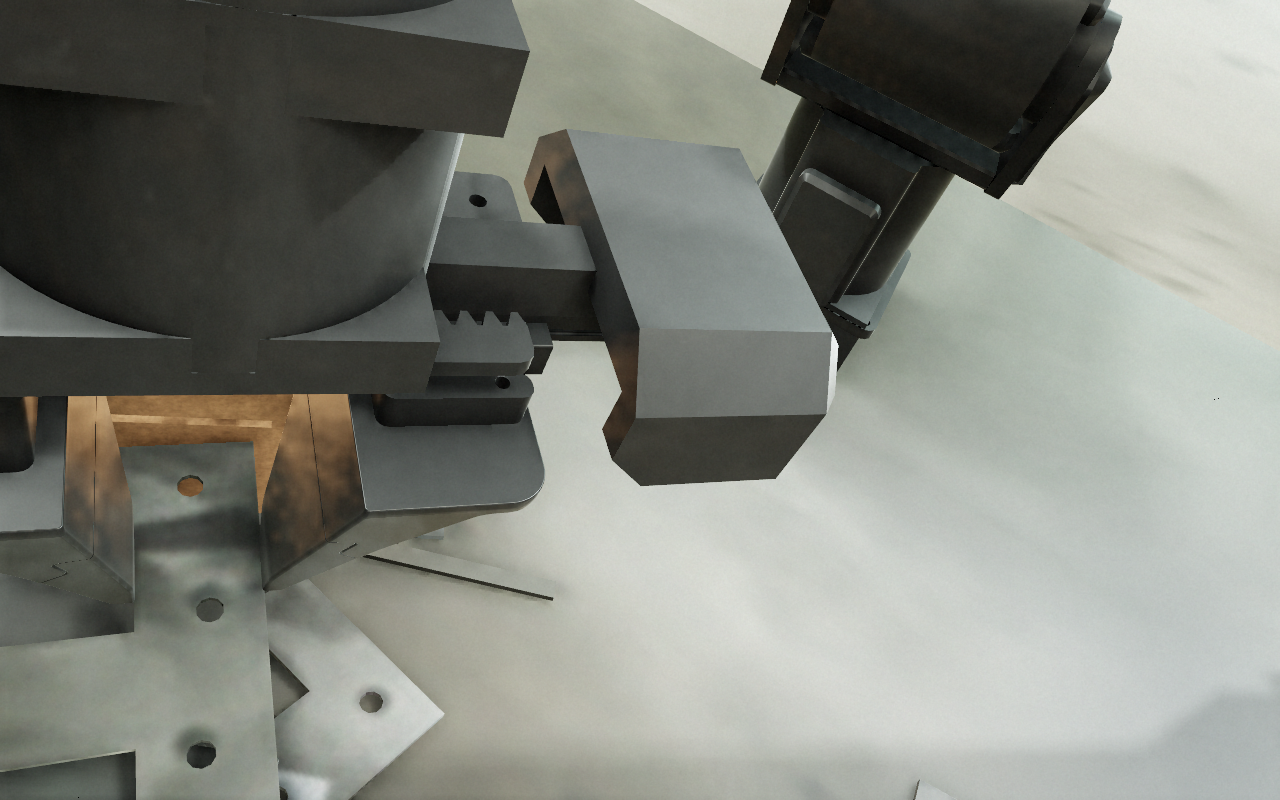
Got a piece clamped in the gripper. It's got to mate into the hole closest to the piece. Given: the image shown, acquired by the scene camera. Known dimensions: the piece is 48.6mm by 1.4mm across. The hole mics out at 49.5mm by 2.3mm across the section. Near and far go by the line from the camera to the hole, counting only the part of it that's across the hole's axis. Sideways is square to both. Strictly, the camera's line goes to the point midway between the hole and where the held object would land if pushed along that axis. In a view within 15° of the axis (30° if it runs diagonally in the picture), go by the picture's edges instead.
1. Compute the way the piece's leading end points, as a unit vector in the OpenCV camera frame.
[-0.24, -0.85, 0.46]
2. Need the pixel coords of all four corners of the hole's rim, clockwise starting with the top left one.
x=10, y=410, x=272, y=420, x=271, y=427, x=12, y=417
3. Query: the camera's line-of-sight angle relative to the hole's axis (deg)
49°
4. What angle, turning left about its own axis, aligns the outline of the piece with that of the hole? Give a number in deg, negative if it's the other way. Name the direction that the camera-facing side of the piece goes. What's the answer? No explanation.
-1
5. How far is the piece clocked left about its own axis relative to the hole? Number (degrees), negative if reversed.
+1
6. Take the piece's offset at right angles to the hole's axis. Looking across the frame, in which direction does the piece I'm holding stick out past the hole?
To the left.
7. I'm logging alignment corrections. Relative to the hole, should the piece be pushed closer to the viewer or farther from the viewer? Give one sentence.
It should be pushed closer to the viewer.
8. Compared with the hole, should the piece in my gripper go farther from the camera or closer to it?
It should go closer to the camera.
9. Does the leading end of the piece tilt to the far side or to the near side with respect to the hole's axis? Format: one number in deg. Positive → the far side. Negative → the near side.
-10
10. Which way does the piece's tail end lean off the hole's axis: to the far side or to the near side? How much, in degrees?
far side, 10°
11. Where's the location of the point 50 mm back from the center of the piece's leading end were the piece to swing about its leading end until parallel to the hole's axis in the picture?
x=98, y=667
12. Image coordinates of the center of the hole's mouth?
x=147, y=419
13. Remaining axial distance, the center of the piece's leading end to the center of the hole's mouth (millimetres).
6.4 mm
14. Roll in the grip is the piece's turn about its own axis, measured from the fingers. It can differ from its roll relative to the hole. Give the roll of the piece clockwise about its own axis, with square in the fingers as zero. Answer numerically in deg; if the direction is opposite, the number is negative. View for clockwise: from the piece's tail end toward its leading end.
-1
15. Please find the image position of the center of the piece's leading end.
x=127, y=448
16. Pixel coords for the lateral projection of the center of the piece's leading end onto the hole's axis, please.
x=144, y=442
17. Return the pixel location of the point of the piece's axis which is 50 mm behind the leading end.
x=130, y=685
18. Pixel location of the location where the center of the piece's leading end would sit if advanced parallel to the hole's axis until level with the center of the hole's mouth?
x=131, y=424
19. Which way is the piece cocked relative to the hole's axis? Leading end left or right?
left
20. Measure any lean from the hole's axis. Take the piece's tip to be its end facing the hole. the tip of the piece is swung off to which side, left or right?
left
